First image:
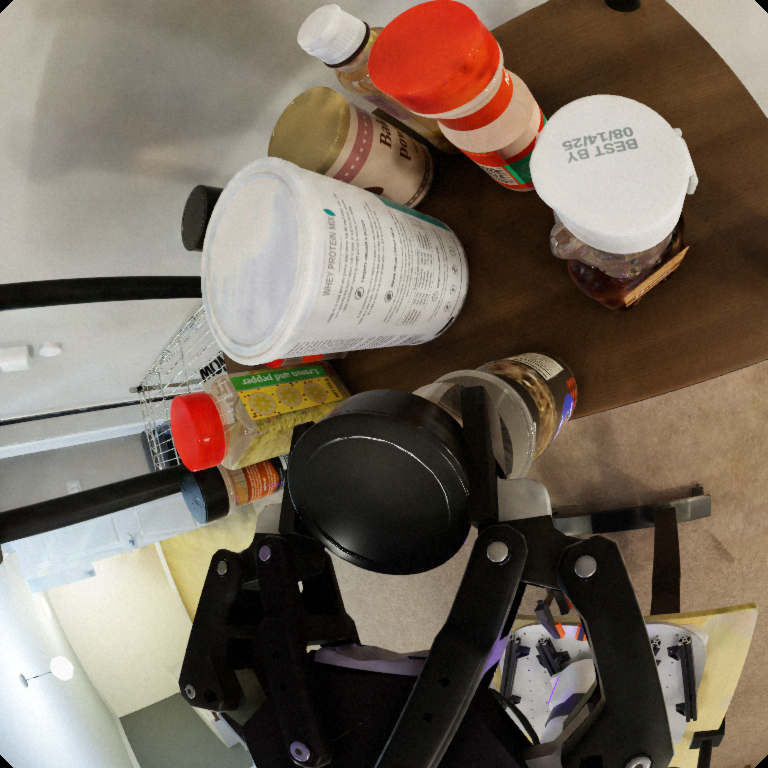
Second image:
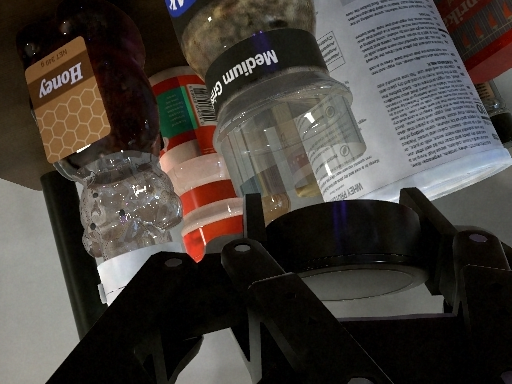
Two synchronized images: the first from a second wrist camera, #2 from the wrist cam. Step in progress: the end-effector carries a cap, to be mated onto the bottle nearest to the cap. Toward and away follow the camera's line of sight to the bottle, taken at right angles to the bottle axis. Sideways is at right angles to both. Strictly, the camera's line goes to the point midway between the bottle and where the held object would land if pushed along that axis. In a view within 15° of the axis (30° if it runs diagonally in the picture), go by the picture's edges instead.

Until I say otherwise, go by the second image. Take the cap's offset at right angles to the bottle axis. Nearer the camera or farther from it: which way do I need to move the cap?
Nearer the camera.
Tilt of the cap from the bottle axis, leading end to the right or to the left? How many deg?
13° right
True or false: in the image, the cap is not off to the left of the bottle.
True
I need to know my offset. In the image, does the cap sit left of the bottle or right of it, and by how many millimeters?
Right of it, 5 mm
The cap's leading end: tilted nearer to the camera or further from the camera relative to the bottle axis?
further
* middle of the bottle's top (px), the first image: [468, 438]
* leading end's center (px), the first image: [394, 470]
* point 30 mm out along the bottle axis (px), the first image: [427, 463]
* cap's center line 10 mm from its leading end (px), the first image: [383, 488]
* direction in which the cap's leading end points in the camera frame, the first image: [0.32, -0.29, 0.90]
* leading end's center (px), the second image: [338, 230]
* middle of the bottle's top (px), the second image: [284, 128]
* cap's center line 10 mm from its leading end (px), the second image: [342, 258]
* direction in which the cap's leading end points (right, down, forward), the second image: [-0.04, -0.90, 0.43]
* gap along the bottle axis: 40 mm
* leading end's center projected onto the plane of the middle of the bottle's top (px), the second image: [299, 125]
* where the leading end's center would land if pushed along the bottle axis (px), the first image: [455, 436]
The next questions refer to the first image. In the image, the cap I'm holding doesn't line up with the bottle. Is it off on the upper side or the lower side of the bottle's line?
upper
